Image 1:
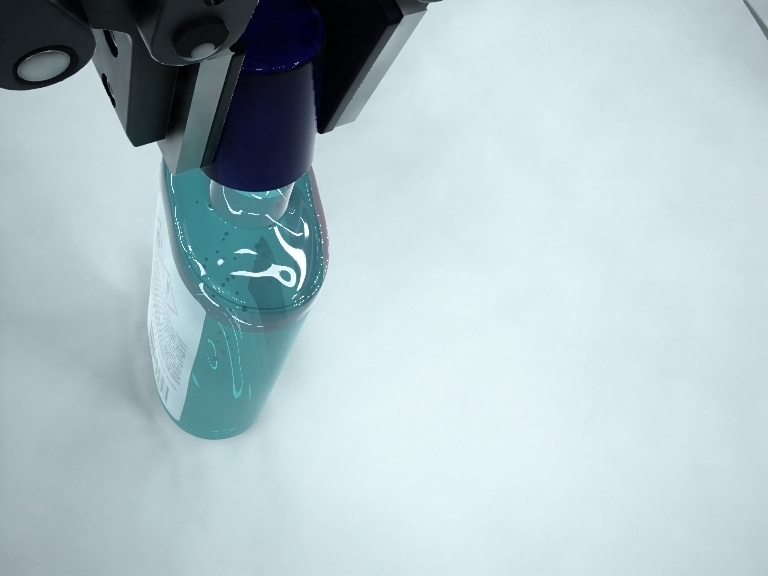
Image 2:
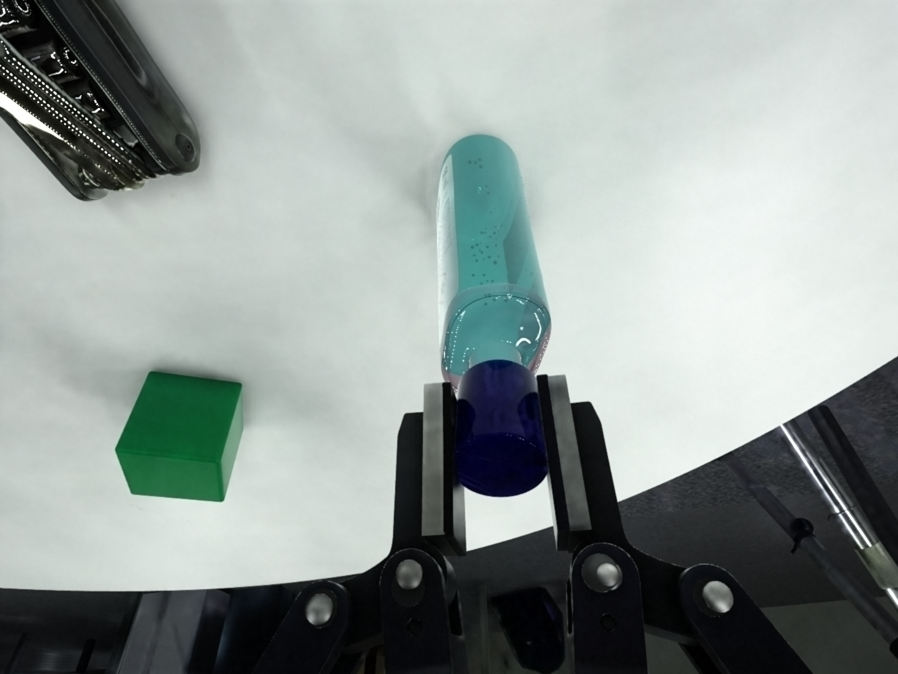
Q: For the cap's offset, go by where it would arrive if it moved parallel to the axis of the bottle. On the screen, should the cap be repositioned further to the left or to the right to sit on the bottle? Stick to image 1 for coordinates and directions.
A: It should be repositioned further to the right.
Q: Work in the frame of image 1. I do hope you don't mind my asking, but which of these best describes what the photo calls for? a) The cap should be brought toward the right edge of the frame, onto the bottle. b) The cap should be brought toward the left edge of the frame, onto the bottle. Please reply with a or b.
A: a
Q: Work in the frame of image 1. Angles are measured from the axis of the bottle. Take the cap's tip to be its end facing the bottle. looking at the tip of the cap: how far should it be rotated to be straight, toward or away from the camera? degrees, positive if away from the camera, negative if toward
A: +8°
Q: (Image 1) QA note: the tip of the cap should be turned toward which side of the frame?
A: Left
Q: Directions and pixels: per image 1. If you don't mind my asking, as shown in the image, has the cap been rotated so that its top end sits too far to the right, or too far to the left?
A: Its top end sits 10° too far to the left.
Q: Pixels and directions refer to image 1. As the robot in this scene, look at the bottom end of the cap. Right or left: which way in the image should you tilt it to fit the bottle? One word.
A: left
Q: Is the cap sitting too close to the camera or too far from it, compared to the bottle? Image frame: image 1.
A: Too far
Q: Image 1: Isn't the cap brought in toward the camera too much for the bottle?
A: No
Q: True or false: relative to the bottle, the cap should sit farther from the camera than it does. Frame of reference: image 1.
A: False
